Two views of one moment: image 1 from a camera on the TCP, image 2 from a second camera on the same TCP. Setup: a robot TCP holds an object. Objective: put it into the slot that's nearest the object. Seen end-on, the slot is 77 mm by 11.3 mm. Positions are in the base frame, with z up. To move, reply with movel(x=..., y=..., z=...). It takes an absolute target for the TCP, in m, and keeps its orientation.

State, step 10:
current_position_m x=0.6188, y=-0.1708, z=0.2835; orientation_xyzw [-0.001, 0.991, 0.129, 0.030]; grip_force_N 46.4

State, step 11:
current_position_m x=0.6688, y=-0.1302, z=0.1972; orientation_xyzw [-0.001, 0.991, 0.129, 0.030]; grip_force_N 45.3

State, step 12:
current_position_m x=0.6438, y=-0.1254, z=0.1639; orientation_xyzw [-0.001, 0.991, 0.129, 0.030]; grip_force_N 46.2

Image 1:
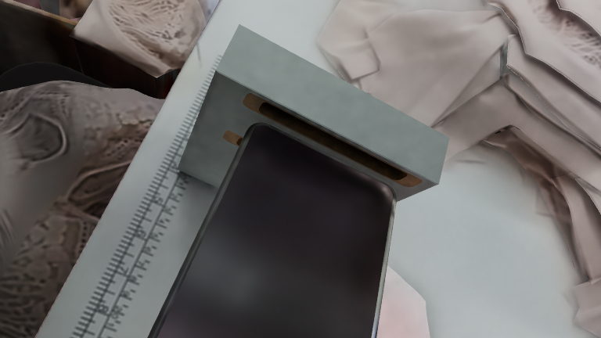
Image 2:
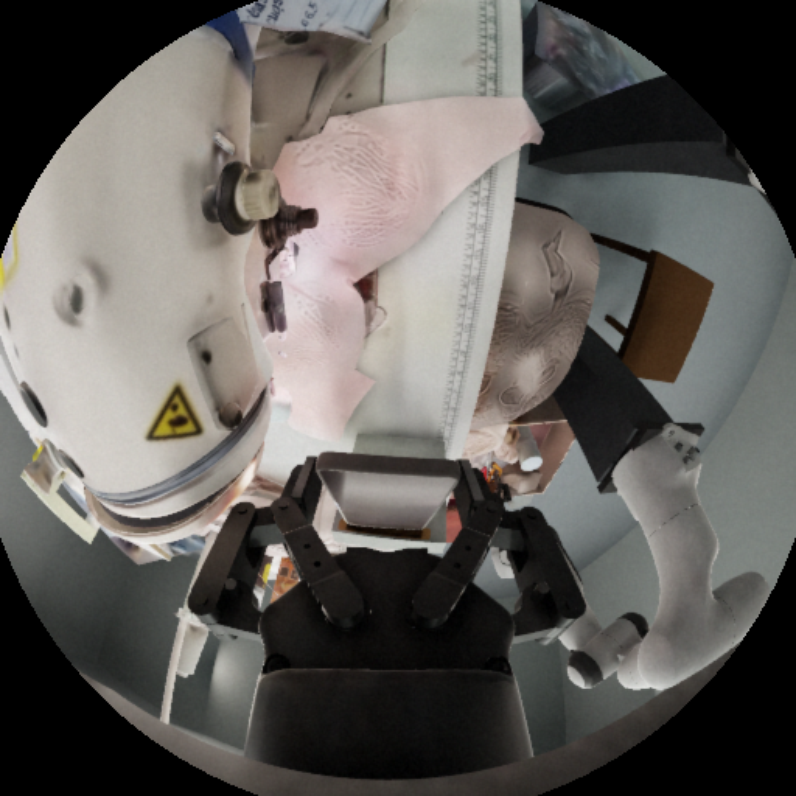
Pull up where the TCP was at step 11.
x=0.6688, y=-0.1302, z=0.1972
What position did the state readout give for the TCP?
x=0.6438, y=-0.1254, z=0.1639
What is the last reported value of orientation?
[-0.001, 0.991, 0.129, 0.030]
